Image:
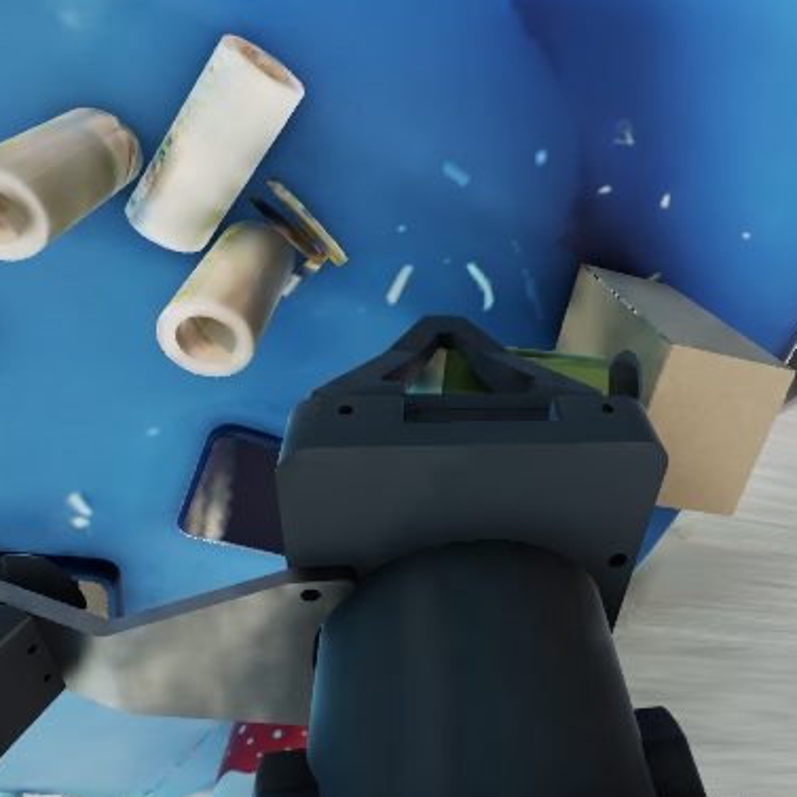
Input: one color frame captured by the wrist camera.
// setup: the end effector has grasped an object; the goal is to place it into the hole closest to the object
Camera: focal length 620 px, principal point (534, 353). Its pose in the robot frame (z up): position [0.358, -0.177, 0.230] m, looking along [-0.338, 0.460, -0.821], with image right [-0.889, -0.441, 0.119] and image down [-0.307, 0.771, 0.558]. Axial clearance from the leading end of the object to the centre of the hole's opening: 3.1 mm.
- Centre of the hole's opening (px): (618, 400)
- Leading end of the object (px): (600, 396)
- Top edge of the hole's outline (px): (625, 356)
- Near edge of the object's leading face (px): (607, 399)
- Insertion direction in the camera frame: [0.94, 0.19, 0.27]
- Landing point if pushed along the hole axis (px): (609, 398)
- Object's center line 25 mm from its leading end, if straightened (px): (527, 382)
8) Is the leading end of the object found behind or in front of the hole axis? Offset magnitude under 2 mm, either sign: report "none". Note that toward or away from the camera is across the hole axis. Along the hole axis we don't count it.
Behind
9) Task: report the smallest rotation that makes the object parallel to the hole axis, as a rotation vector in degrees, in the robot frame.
[1, -8, -11]
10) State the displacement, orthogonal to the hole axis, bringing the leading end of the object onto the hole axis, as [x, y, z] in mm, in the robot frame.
[0.6, -3.9, 5.7]
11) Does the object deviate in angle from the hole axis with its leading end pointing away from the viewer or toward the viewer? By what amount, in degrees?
13° toward
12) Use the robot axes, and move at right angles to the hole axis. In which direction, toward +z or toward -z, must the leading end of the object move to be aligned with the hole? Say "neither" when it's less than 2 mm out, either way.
+z
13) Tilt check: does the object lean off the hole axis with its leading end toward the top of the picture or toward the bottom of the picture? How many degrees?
5° up
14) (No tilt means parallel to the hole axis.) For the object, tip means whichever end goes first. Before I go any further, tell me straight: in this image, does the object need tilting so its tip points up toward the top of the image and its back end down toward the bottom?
No
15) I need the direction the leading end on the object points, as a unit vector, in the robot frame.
[-0.93, -0.33, 0.13]
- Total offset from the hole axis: 6.9 mm
